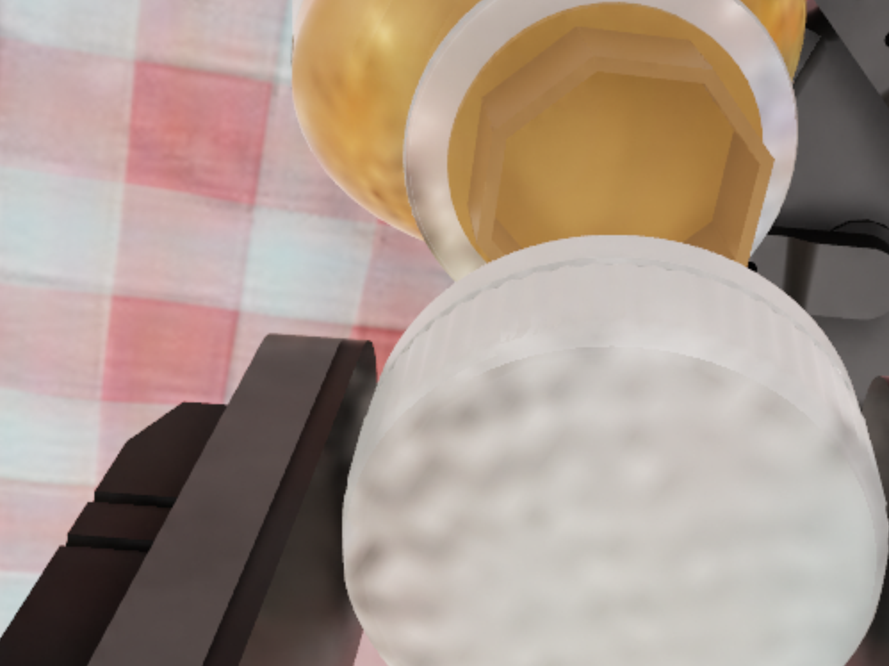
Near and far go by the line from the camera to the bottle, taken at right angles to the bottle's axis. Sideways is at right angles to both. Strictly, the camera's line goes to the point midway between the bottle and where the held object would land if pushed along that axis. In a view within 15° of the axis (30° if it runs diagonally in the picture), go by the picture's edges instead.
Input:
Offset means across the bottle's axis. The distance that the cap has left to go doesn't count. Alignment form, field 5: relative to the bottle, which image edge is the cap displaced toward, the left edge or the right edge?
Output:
Left edge
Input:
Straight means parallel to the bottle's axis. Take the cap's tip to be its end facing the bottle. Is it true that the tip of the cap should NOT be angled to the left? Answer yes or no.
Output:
no
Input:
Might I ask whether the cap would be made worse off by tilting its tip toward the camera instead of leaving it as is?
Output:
No
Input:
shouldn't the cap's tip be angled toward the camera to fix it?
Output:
yes
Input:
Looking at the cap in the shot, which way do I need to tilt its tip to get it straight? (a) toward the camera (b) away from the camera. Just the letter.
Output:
a
